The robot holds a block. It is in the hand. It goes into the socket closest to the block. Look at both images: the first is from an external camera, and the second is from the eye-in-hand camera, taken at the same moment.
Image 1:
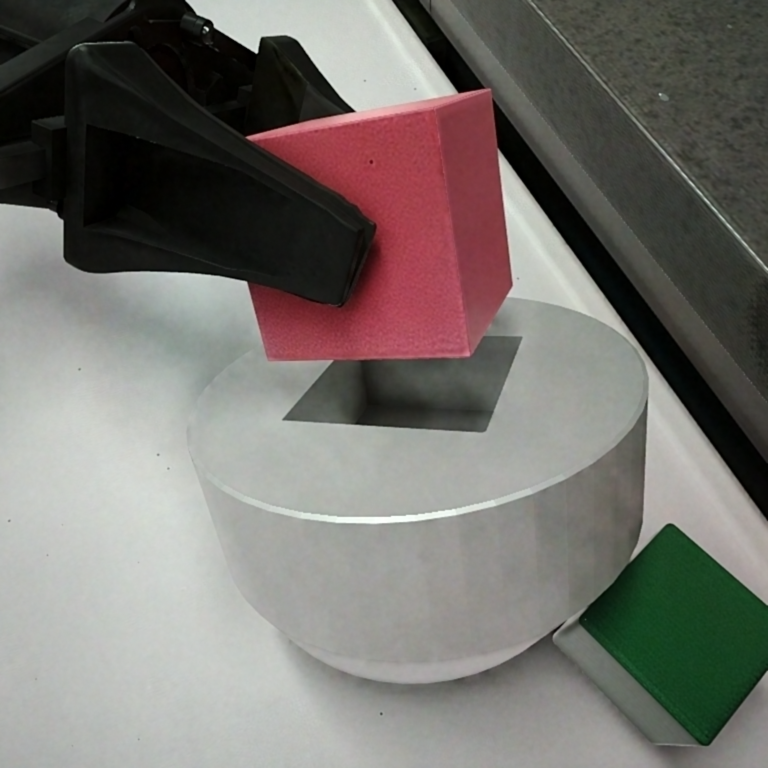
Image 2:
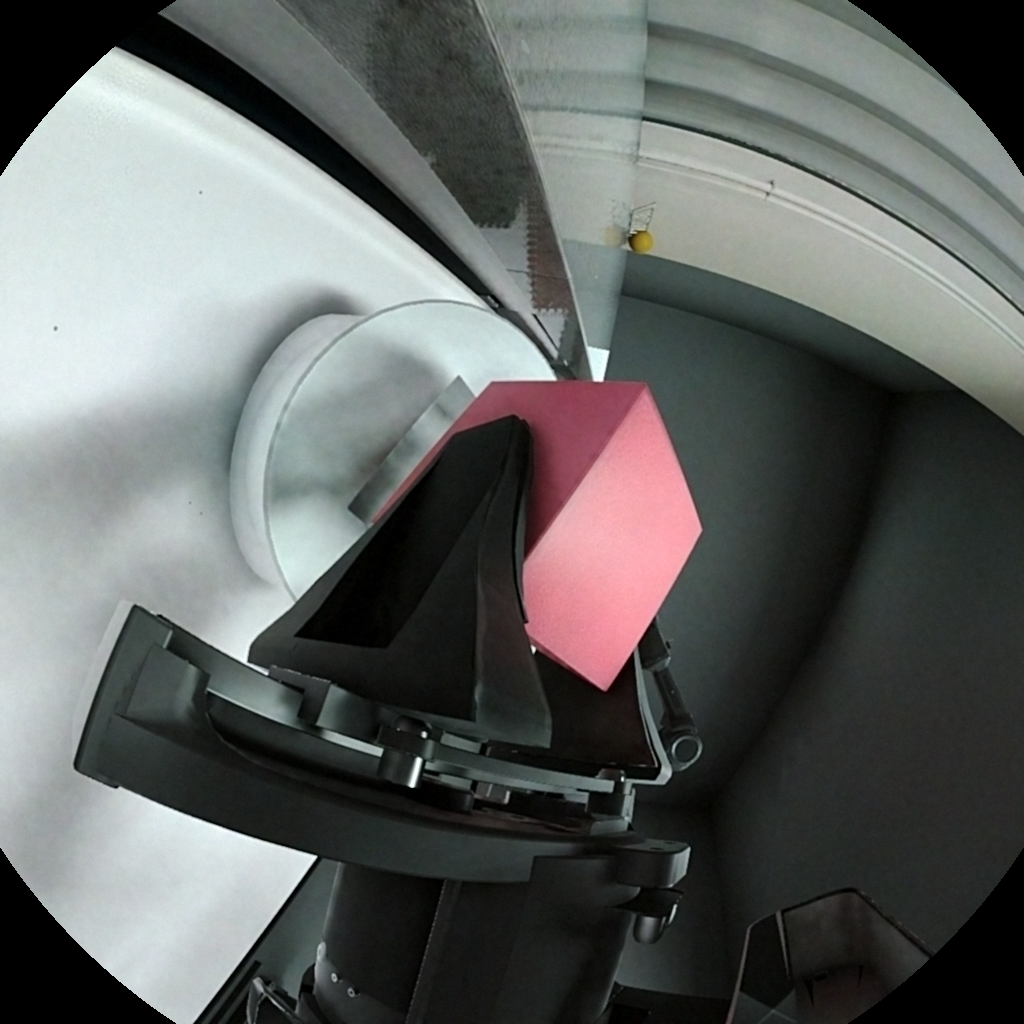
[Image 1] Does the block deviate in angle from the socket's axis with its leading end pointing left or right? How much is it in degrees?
1 degree right
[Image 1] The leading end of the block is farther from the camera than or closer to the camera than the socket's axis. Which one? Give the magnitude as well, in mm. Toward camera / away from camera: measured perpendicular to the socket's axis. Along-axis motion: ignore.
0.1 mm closer
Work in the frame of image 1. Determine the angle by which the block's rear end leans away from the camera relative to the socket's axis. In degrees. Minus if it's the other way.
4
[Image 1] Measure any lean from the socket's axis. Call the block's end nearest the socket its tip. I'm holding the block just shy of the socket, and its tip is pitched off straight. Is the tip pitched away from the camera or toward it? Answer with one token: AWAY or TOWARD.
TOWARD
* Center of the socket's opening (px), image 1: (409, 375)
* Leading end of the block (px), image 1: (398, 321)
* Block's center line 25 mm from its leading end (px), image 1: (384, 241)
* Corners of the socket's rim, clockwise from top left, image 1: (355, 334), (523, 336), (485, 433), (280, 420)
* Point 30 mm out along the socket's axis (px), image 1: (396, 287)
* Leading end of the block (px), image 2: (486, 504)
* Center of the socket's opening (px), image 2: (455, 491)
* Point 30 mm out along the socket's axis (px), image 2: (509, 507)
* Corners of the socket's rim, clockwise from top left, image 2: (458, 373), (535, 479), (454, 596), (346, 508)
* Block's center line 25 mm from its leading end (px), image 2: (534, 521)
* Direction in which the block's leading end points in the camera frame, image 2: [-0.63, -0.22, 0.75]
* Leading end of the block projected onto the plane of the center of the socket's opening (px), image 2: (454, 493)
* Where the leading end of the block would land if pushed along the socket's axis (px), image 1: (406, 376)
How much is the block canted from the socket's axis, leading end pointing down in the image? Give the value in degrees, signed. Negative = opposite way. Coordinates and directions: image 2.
-1
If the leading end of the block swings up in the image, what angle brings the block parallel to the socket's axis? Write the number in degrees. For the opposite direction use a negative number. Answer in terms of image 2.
-1
